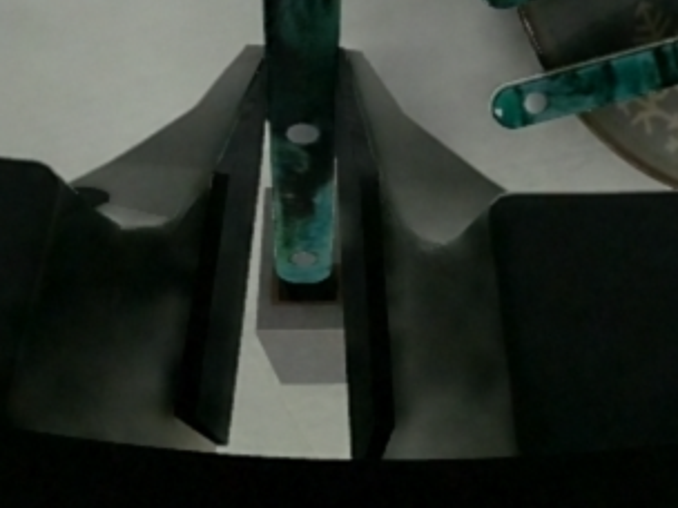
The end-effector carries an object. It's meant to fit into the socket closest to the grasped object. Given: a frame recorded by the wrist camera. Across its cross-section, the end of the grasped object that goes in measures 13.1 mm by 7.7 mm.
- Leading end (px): (303, 271)
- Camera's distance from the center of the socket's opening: 21.0 cm
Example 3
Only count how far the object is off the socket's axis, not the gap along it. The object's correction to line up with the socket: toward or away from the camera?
Toward
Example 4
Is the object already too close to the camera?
No
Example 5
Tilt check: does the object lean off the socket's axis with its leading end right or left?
Left
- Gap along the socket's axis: 5.4 mm
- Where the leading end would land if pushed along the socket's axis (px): (306, 280)
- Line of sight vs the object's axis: 29°
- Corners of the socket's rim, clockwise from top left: (279, 268), (338, 267), (337, 300), (277, 302)
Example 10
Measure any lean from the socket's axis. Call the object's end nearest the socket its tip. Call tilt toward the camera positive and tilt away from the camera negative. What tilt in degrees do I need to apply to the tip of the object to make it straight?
-2°
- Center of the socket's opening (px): (308, 284)
